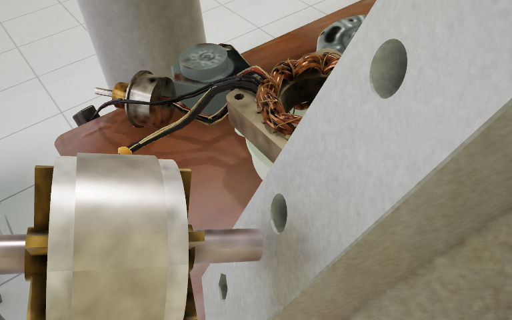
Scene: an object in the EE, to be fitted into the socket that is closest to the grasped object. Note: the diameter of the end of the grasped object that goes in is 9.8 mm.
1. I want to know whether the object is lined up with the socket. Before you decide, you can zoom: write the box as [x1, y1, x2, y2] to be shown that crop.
[170, 120, 370, 320]
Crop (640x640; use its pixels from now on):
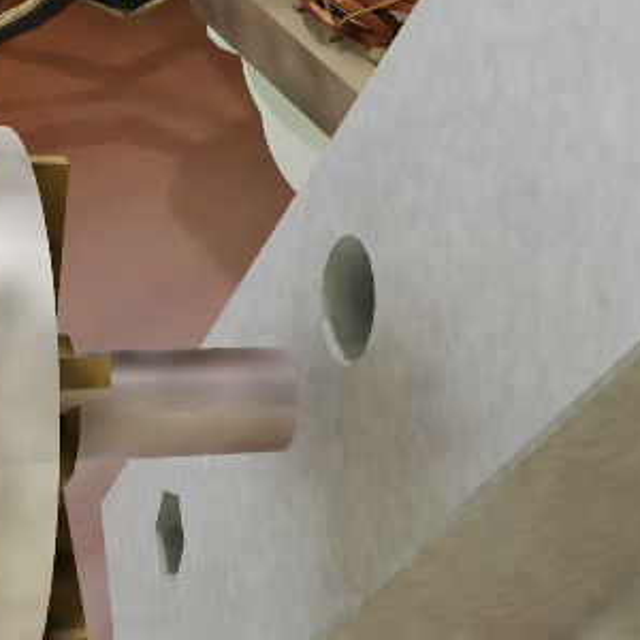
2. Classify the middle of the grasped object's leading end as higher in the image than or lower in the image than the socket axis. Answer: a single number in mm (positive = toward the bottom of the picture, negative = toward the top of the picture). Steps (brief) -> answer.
Leading end at (278,398), socket at (346,299)
Gap along the axis ≈ 7.8 mm
Pushed straight in, it lands at (353,398)
Its miss has a component of 98.8 px toward the bottom of the picture
Scale that way ≈ 10.27 px/mm
Offset = 98.8 / 10.27 = 9.6 mm
Answer: 9.6
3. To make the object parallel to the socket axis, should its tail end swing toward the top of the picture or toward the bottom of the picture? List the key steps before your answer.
Leading end at (278,398)
20 mm back along its center line: (73,406)
If it were straight, that would be at (73,399)
The difference has a component of 8.0 px toward the bottom of the picture
At about 11.25 px/mm, that's 8.0 / 11.25 = 0.7 mm
Its tail end leans asin(0.7 / 20) = 2° that way, so its leading end points toward the top of the picture
Answer: up
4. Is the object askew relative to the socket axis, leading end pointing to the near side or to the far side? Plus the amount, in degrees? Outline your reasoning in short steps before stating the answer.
If it were straight, the object would be seen about 68° from end-on
It's seen about 69° from end-on
Its tail end leans 69 - 68 = 1° to the far side, so its leading end points to the near side
Answer: 1° to the near side
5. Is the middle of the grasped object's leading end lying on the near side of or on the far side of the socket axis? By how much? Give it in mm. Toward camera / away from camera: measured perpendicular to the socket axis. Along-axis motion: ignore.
1.7 mm to the near side
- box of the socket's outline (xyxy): [320, 234, 375, 366]
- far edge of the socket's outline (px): (320,301)
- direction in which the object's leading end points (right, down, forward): [0.93, 0.03, 0.36]
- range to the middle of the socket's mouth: 14.6 cm
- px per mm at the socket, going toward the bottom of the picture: 10.1
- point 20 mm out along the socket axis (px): (154,294)
